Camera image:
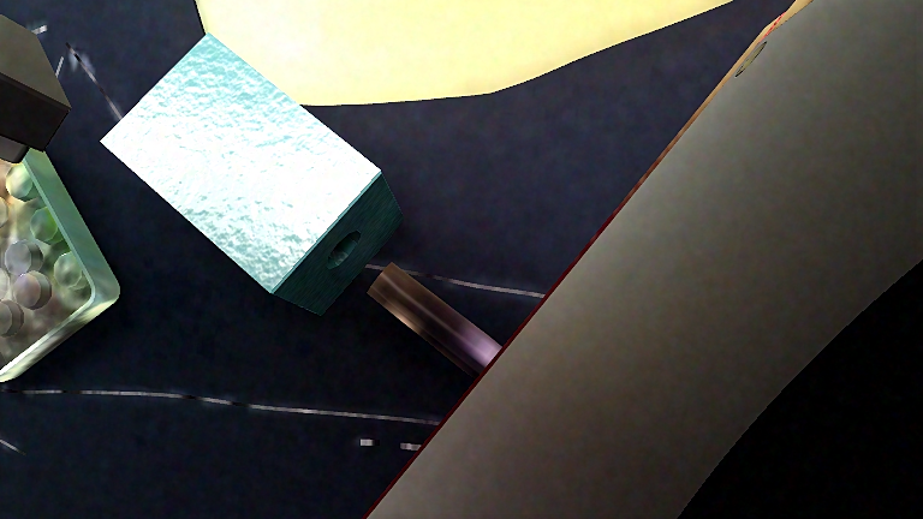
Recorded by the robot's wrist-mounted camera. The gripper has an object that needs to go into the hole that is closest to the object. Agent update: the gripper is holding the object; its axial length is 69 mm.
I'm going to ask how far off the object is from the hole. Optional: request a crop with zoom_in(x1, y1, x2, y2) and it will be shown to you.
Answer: zoom_in(240, 150, 520, 430)
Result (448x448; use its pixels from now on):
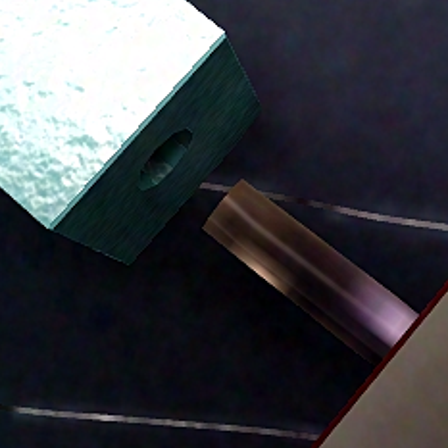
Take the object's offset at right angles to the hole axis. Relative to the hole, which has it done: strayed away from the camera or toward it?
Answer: toward
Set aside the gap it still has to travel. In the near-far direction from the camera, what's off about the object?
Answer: It's too near the camera.
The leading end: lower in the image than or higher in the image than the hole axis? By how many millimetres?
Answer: Higher, 0.4 mm
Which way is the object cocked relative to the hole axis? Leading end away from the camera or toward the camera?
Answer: Toward
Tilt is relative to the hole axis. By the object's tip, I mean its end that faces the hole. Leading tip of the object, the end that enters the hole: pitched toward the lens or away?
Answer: Toward the lens
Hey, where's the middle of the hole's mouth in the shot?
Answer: (165, 159)
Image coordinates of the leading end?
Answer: (222, 204)
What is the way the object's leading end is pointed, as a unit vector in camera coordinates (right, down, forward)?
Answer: [-0.79, -0.62, 0.01]
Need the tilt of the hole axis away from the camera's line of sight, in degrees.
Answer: 70.6°
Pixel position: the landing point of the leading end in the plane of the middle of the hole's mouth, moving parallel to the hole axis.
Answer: (160, 151)
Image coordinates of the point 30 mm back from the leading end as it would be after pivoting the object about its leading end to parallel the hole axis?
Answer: (365, 325)
